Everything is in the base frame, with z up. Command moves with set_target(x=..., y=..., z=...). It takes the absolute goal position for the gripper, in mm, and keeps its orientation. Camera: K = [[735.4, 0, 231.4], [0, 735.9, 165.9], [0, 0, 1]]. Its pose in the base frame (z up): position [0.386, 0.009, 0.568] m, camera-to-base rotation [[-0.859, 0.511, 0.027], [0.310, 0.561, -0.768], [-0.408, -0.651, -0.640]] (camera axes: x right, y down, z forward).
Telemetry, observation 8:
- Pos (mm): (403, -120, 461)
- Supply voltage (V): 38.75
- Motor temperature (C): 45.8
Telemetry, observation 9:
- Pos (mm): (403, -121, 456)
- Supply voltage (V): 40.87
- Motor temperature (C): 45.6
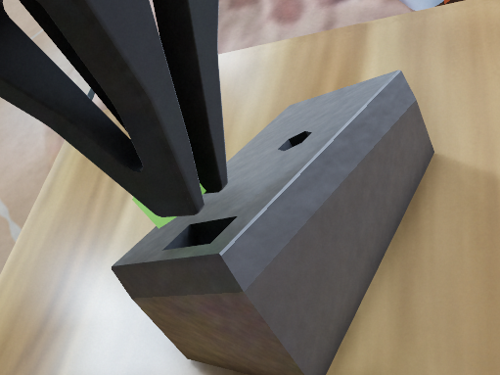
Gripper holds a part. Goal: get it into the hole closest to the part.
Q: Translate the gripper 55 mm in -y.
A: set_target(x=403, y=-176, z=456)

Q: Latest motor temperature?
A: 45.6 C
